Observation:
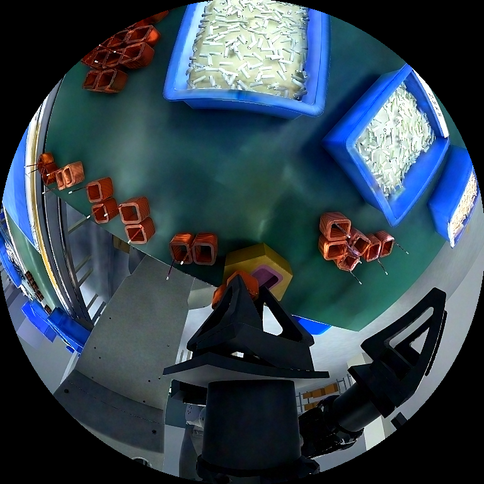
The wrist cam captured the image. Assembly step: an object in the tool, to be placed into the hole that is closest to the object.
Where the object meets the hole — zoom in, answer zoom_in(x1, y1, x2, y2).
zoom_in(140, 200, 300, 360)
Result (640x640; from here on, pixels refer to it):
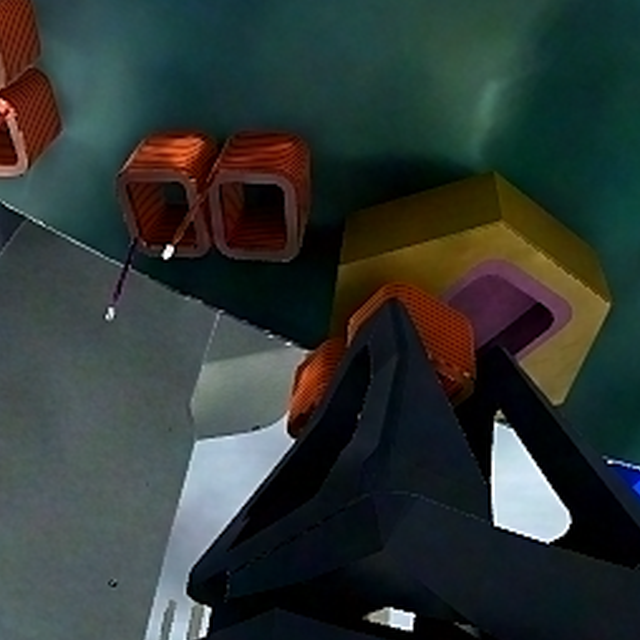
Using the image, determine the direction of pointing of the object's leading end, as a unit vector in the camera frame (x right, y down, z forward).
[0.00, -0.52, 0.86]
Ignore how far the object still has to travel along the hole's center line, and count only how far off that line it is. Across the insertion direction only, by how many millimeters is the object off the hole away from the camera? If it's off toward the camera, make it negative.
-5.3 mm
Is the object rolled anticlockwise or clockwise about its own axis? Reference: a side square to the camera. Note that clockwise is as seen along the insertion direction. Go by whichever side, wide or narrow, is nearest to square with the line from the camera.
clockwise
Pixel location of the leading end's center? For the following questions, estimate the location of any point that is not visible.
[380, 351]
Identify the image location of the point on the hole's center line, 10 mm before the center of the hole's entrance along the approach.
[464, 369]
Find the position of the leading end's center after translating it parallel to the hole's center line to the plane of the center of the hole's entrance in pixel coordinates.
[381, 333]
